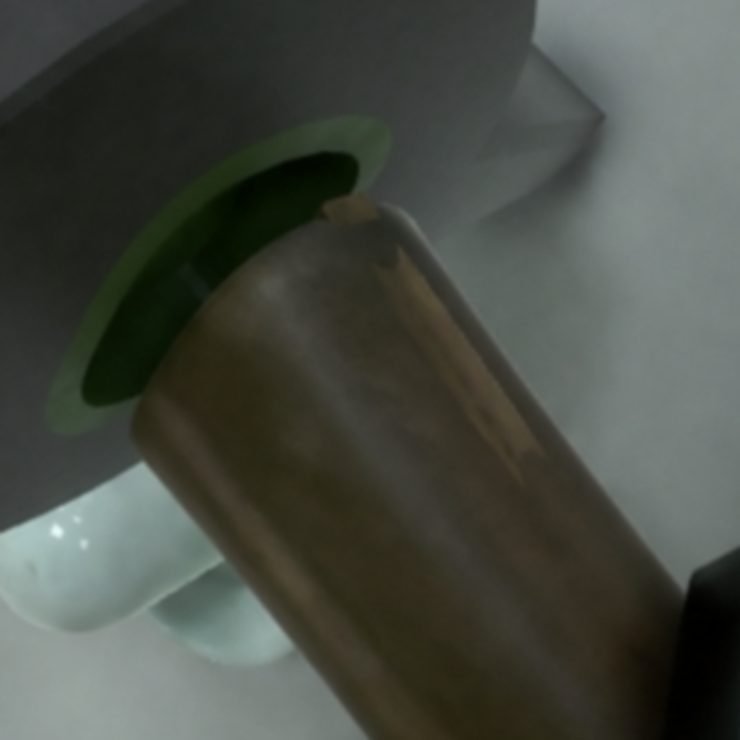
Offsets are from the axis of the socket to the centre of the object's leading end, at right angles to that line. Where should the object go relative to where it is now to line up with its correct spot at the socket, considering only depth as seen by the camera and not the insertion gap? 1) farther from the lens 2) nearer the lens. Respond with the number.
1
